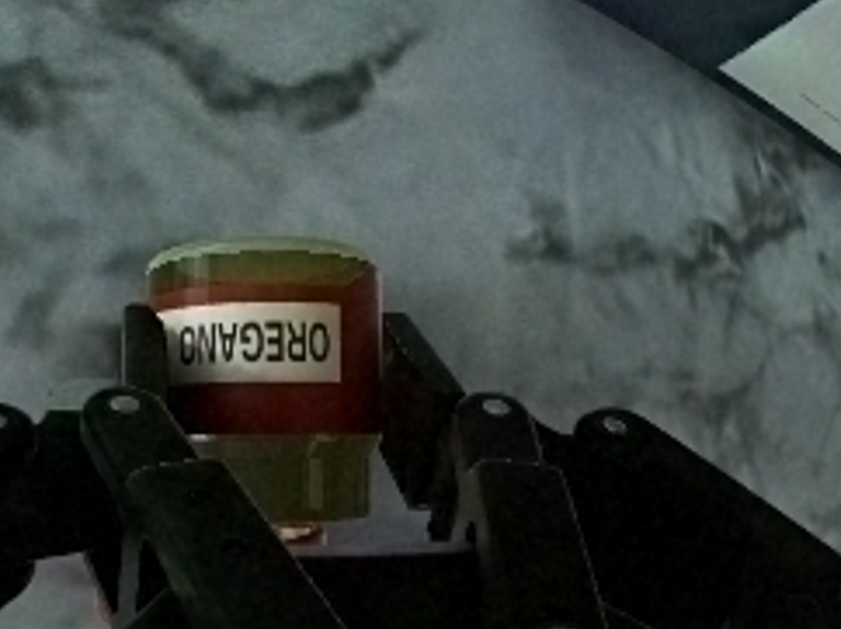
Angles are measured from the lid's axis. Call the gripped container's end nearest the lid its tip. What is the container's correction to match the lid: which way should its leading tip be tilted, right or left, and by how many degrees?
Right, 6 degrees
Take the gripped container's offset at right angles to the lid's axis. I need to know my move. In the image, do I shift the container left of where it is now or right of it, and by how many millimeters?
Left of it, 10.6 mm
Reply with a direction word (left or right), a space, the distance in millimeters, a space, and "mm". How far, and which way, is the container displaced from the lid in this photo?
right 10.6 mm
